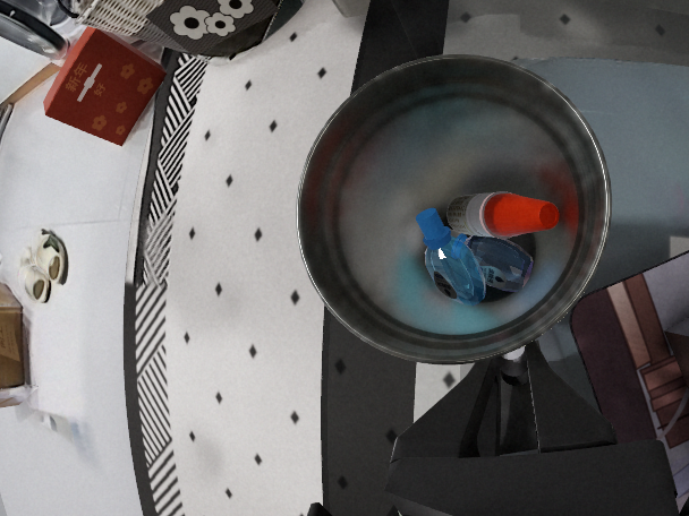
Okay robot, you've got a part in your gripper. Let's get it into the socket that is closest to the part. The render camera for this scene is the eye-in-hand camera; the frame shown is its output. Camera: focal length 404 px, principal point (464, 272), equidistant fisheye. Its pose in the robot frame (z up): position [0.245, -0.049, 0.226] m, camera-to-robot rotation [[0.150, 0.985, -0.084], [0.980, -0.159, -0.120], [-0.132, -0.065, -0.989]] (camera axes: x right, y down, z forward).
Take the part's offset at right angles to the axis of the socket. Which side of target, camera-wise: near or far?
Near.
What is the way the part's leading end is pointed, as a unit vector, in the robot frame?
[0.56, 0.01, -0.83]
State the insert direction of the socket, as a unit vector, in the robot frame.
[0.56, 0.00, -0.83]
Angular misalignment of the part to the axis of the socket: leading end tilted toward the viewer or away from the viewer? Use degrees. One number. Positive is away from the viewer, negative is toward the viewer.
0
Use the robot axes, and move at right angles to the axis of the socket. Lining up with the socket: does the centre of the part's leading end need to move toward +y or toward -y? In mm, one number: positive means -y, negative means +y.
0.0
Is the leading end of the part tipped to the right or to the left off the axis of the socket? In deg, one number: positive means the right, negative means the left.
1
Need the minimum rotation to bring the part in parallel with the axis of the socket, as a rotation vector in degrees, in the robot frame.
[-1, 0, 0]
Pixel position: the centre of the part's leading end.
(514, 362)
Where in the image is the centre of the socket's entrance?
(517, 370)
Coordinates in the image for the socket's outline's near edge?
(520, 385)
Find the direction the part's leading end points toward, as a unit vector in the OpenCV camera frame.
[0.21, 0.61, 0.77]
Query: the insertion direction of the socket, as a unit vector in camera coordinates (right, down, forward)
[0.19, 0.60, 0.77]
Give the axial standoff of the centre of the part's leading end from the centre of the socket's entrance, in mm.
14.5 mm
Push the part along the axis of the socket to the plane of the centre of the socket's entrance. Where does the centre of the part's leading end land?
(517, 375)
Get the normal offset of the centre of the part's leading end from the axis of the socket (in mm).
2.3 mm
